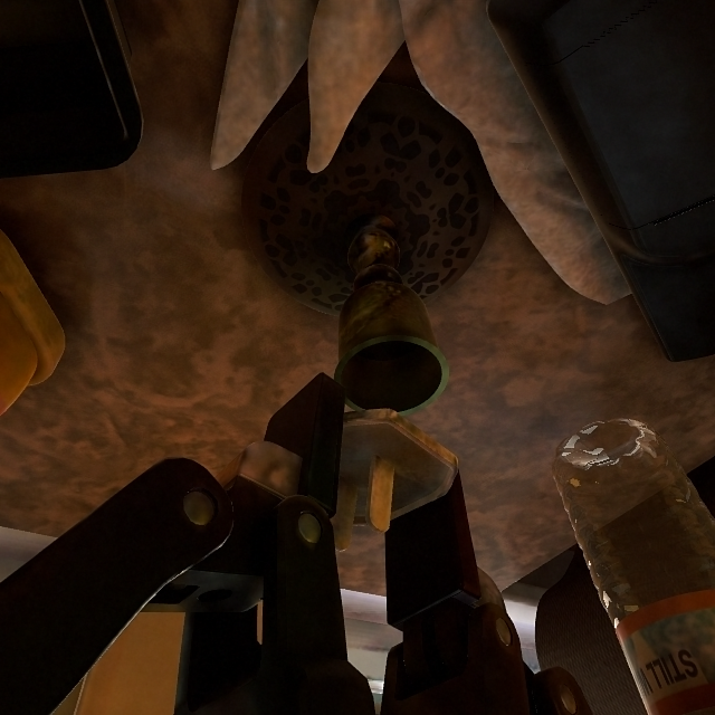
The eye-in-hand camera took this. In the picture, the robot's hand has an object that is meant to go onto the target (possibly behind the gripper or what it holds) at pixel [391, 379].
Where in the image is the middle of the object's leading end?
(365, 467)
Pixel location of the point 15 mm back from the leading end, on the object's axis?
(358, 523)
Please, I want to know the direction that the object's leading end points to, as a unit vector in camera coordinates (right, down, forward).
[0.11, -0.66, 0.75]
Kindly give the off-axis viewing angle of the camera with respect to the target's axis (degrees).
45°
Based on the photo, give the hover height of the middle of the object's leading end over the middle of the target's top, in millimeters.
18.8 mm
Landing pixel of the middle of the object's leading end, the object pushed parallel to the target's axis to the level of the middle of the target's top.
(360, 408)
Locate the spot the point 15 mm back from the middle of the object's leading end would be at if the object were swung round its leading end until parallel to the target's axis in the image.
(369, 524)
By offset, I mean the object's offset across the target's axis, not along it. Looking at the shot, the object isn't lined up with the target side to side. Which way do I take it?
Right
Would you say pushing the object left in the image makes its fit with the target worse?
Yes
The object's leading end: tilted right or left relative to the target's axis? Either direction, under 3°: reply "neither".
Right
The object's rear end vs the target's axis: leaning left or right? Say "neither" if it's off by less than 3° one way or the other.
Left
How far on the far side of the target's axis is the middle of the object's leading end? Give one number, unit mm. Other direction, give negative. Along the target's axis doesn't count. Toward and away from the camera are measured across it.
9.9
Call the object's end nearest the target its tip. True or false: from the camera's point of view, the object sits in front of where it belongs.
False
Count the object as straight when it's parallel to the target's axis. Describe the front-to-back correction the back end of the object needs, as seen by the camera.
Leaning away from the camera
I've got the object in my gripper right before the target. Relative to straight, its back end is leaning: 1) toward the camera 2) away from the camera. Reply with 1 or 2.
1
